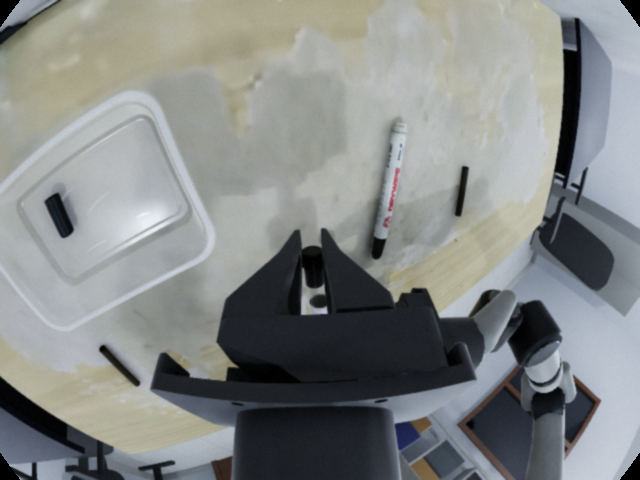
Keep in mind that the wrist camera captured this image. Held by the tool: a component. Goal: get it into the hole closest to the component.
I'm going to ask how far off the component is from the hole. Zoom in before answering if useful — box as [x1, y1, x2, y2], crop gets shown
[250, 230, 360, 340]
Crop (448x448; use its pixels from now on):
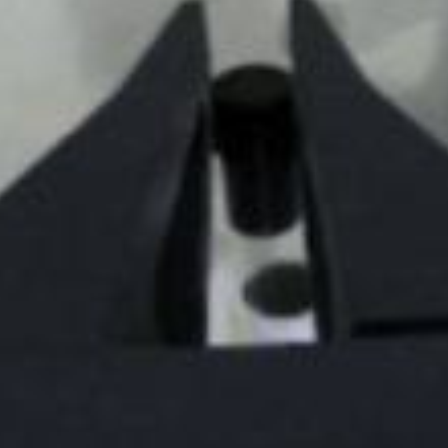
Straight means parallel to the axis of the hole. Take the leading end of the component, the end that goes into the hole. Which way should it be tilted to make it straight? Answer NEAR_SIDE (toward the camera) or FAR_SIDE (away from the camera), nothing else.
FAR_SIDE
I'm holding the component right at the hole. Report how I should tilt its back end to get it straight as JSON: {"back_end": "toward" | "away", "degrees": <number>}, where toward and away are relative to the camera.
{"back_end": "toward", "degrees": 5}
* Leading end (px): (264, 217)
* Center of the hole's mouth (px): (285, 288)
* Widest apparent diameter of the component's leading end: 76 px
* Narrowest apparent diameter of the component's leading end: 45 px
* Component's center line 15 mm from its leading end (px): (257, 135)
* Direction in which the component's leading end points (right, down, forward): [0.07, 0.88, 0.46]
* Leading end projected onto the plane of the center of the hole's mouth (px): (272, 289)
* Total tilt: 5°
